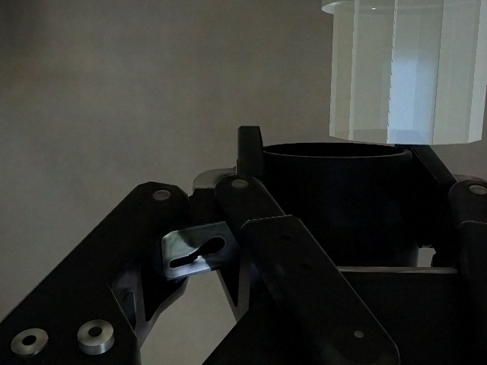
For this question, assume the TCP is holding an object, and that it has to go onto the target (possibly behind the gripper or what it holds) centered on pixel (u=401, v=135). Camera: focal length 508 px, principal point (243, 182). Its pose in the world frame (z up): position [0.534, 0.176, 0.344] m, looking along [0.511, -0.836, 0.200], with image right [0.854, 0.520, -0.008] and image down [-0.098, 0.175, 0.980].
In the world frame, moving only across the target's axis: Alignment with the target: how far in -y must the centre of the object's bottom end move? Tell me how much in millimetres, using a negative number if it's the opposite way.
-17.3

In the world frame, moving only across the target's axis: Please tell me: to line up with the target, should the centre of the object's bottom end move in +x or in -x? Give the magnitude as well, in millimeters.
10.8 mm +x

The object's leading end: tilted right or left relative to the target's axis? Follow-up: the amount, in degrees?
1° left

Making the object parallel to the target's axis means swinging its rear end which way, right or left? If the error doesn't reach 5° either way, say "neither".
neither

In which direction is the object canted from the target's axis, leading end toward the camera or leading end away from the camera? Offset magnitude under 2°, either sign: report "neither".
neither

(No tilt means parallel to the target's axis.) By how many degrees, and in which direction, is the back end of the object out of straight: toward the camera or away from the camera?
2°, toward the camera

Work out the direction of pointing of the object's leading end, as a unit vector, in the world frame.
[0.00, -0.03, -1.00]

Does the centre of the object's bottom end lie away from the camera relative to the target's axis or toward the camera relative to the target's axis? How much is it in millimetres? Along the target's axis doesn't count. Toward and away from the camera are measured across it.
Can't tell exactly from this view: probably between 3.0 mm away and 14.0 mm away. A closer look or another angle would help.

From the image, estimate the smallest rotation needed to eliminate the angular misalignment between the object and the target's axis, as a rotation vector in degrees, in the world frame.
[2, 0, 0]

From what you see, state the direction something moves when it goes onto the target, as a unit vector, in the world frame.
[0.00, 0.00, -1.00]
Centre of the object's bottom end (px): (331, 148)
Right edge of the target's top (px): (479, 138)
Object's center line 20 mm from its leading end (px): (330, 212)
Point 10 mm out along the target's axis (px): (398, 170)
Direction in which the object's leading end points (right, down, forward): [-0.01, -0.99, -0.17]
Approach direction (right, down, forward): [0.01, -0.98, -0.20]
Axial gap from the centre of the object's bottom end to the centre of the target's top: 5.1 mm
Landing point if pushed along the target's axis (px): (332, 132)
